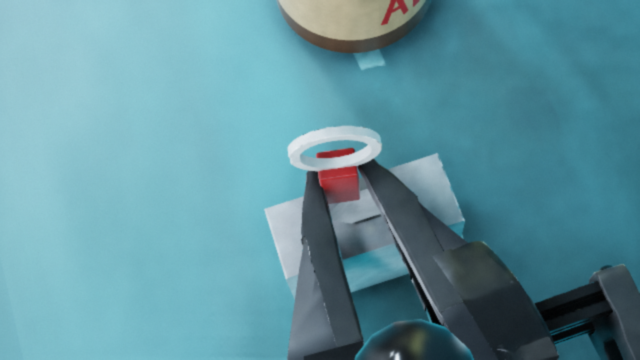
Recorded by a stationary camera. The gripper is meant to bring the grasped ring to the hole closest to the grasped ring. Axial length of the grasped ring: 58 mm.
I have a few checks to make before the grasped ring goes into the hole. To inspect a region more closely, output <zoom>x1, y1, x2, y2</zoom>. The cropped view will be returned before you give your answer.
<zoom>230, 50, 430, 250</zoom>
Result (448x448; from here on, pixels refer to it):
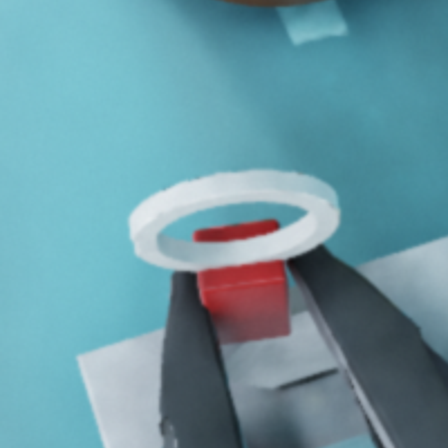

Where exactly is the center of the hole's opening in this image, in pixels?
(308, 346)

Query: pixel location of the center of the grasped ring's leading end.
(248, 312)

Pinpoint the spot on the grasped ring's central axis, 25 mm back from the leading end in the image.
(240, 261)

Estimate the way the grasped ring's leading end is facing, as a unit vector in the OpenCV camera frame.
[0.07, 0.33, 0.94]

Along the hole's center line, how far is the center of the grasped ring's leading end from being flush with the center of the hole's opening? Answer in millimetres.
2.8 mm

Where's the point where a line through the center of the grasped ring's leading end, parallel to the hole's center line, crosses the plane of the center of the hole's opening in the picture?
(249, 318)

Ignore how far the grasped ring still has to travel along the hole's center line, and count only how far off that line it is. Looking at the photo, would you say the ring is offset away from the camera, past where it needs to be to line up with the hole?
Yes

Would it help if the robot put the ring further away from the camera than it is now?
No

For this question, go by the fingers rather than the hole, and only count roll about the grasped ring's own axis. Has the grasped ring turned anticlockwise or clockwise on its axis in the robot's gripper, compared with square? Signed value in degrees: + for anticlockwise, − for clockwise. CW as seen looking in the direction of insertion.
-12

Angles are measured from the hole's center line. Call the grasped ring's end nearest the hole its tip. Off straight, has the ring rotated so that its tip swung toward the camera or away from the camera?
Away from the camera

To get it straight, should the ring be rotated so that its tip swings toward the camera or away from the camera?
Toward the camera

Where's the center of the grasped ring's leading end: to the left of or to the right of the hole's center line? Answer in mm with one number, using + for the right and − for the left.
-9.4

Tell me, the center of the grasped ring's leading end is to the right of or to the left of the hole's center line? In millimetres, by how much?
9.4 mm left
